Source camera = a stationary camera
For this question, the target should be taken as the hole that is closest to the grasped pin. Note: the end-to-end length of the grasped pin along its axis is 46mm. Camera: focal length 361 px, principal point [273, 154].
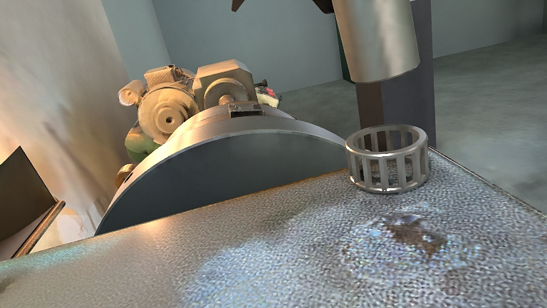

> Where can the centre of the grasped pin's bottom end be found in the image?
[384, 71]
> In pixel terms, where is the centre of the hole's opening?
[384, 138]
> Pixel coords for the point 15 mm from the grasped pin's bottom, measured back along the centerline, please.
[374, 20]
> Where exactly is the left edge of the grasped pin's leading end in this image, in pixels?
[351, 80]
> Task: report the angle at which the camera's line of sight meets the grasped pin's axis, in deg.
76°
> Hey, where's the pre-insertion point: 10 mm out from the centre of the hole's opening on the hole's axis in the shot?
[381, 107]
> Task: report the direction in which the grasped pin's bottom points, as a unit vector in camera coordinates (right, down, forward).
[0.31, 0.88, 0.36]
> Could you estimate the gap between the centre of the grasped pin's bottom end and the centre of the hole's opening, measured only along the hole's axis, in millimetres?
20.3 mm
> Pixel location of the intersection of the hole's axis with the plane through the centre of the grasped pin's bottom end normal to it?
[378, 74]
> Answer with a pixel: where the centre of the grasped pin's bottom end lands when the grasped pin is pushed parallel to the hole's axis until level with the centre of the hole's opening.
[390, 135]
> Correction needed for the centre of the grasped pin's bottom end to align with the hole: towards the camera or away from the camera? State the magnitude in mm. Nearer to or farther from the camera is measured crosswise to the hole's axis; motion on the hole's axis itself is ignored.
Towards, 1.9 mm
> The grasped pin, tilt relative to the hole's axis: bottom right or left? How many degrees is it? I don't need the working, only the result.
Right, 6°
